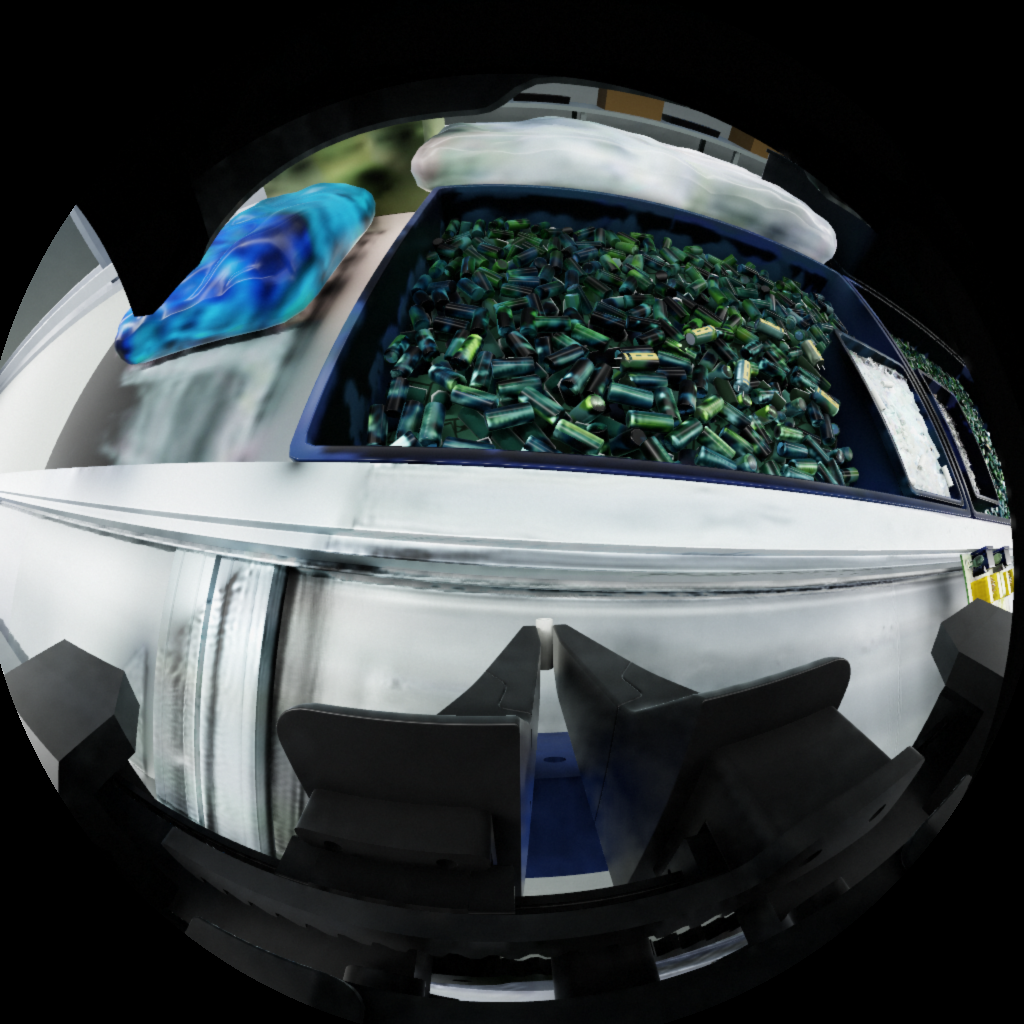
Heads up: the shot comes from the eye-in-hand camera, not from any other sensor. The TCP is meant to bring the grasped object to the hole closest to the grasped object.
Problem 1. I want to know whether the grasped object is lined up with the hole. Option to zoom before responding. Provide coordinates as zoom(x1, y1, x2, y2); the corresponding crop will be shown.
zoom(430, 590, 680, 840)
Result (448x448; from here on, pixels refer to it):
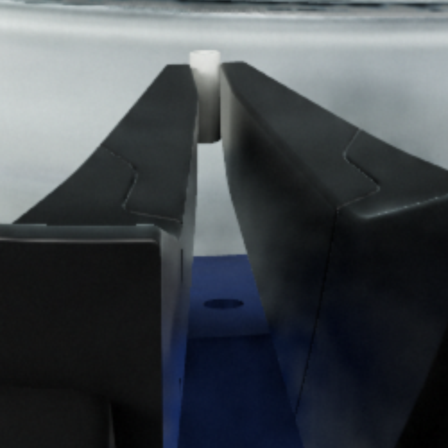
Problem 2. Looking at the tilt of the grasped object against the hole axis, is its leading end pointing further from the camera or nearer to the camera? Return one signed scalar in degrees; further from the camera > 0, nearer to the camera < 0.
+15.6
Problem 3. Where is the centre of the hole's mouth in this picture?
(223, 303)
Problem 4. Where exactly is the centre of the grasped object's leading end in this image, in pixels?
(206, 139)
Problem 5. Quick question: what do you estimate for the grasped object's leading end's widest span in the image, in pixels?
30 px
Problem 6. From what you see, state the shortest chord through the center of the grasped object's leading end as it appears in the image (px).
8 px
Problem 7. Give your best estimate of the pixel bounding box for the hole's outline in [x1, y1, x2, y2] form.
[202, 298, 243, 309]
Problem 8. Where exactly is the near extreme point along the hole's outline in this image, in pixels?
(223, 309)
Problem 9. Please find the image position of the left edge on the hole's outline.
(202, 304)
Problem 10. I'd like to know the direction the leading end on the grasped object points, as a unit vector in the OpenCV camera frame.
[0.03, 0.99, -0.13]
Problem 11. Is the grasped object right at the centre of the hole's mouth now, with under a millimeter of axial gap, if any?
no
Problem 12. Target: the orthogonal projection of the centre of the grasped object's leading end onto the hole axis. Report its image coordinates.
(222, 139)
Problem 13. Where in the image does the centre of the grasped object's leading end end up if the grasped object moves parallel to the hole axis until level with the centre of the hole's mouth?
(206, 304)
